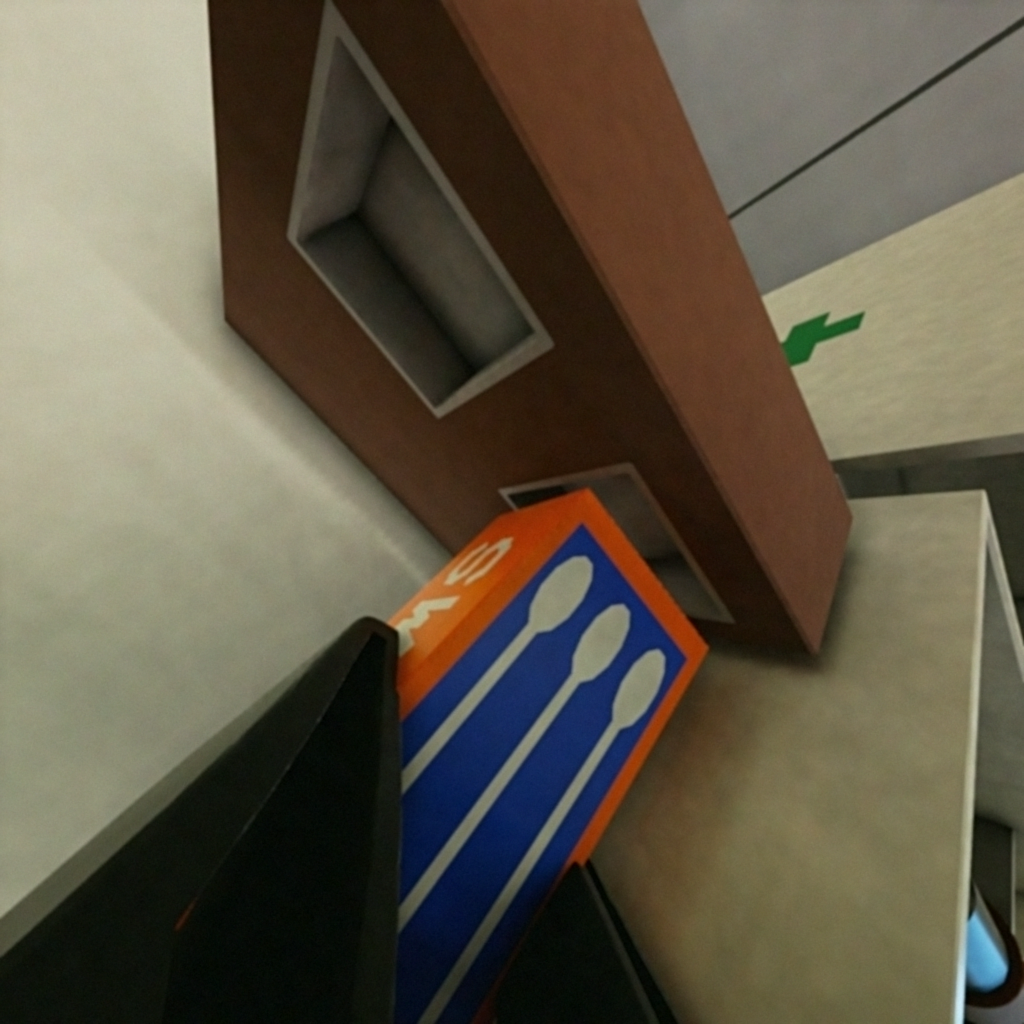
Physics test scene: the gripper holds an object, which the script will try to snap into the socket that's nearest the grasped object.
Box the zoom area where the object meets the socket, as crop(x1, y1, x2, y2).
crop(310, 220, 910, 820)
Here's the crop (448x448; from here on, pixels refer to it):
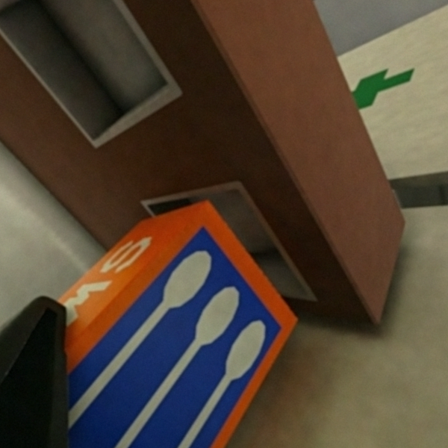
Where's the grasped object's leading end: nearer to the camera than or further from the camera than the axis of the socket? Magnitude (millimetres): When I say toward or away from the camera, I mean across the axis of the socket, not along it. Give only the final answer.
nearer, 3.2 mm
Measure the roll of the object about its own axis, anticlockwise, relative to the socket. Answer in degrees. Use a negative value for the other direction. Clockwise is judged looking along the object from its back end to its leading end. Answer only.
9
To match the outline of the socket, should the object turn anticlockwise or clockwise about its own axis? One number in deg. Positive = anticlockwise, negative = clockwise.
-9
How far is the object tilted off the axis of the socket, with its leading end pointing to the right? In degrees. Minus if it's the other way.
6
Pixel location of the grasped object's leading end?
(209, 262)
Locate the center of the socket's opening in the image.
(220, 246)
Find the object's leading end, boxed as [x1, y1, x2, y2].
[141, 199, 299, 319]
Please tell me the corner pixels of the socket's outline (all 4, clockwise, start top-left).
(146, 205), (237, 188), (308, 296), (209, 281)
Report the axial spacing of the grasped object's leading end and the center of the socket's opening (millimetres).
8.0 mm
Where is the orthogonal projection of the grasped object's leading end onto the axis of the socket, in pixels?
(206, 267)
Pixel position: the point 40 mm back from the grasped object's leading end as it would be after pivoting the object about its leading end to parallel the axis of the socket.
(118, 407)
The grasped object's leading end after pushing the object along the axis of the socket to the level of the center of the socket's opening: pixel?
(222, 241)
